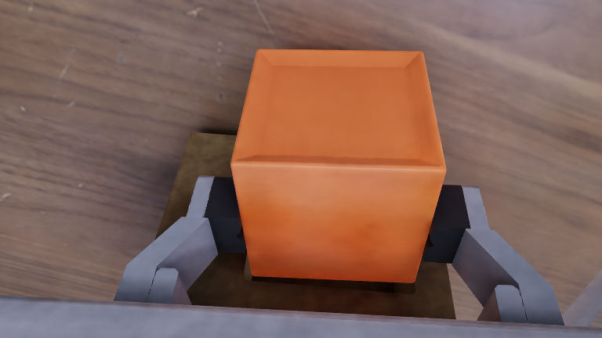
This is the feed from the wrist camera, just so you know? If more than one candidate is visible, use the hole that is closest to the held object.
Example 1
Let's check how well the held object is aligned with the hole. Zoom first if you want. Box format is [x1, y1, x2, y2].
[140, 28, 450, 338]
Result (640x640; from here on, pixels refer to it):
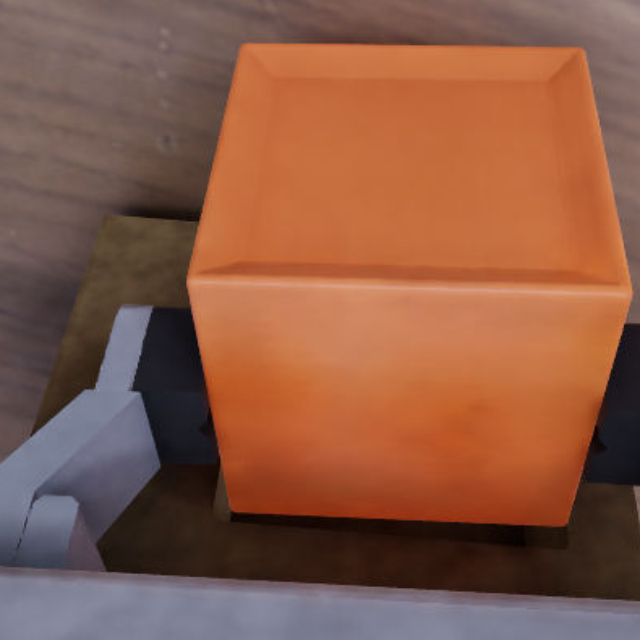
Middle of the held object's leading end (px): (399, 390)
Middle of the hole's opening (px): (394, 394)
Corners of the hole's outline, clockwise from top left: (253, 269), (541, 293), (569, 550), (211, 520)
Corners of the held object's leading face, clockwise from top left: (265, 279), (540, 287), (567, 529), (229, 515)
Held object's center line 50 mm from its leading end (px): (408, 171)
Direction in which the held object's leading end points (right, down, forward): [0.03, 0.69, 0.73]
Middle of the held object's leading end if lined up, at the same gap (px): (397, 376)
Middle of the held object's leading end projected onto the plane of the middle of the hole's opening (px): (396, 408)
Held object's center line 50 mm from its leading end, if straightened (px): (436, 171)
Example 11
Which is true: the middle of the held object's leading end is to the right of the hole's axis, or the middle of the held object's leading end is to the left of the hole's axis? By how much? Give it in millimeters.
Right, 1 mm
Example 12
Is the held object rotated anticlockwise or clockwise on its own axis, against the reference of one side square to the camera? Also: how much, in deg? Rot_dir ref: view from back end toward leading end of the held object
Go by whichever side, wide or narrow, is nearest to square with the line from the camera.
Anticlockwise, 1°
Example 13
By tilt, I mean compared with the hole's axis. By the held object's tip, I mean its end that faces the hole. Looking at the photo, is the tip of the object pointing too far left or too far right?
It's pointing too far right.
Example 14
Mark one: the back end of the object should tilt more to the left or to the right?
right
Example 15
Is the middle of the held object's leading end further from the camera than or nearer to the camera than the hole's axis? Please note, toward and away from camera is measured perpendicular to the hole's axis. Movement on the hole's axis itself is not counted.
Nearer
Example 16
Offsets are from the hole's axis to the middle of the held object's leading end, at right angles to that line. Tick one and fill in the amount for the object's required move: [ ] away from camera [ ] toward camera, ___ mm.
Away from camera, 3 mm
